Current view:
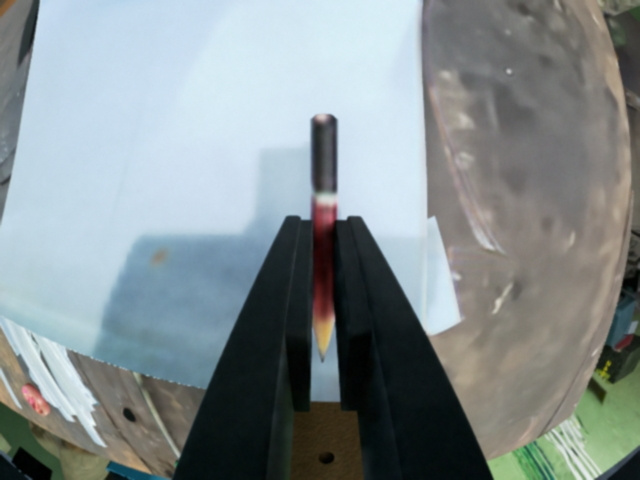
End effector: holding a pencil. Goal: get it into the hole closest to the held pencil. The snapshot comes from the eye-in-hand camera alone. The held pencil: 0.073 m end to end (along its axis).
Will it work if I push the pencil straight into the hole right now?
No. Tilt the pencil's rear end 5 deg to the left, pivoting on its leading end. Move the pencil 2.3 mm to the left and 1.8 mm toward the viewer. Then push it straight in.
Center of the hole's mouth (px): x=326, y=457
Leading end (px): x=322, y=362
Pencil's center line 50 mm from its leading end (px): x=324, y=201
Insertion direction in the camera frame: [0.08, 0.97, 0.22]
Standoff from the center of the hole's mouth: 53.8 mm
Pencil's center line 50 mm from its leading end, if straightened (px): x=308, y=202
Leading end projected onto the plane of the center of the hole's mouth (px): x=331, y=454
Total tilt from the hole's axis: 5 deg
